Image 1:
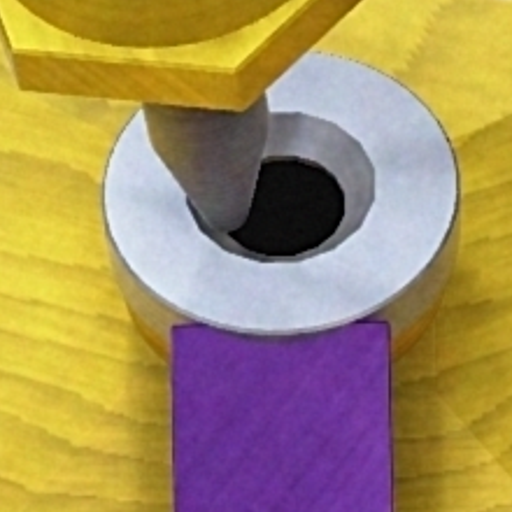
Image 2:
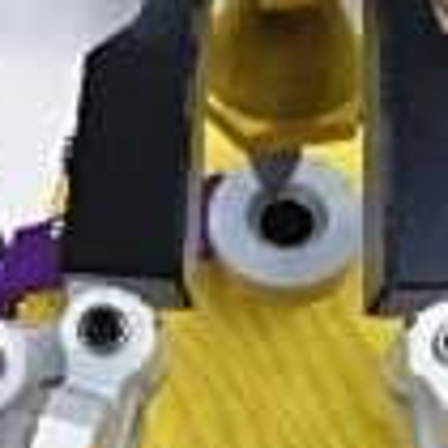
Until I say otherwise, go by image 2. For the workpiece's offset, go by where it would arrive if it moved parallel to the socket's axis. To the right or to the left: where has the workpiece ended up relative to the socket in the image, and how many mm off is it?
To the left, 3.0 mm

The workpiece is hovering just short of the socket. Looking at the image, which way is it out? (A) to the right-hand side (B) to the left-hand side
B

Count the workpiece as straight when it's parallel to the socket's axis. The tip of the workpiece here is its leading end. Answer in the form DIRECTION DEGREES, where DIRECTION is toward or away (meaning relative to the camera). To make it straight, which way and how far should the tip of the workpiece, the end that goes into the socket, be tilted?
away 3.9

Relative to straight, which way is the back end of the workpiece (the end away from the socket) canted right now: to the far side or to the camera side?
Far side

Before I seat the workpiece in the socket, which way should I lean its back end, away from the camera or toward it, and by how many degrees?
Toward the camera, by 3.9 degrees.

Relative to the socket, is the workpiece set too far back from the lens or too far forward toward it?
Too far back from the lens, 4.7 mm.

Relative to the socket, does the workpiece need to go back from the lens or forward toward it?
Forward toward the lens, 4.7 mm.
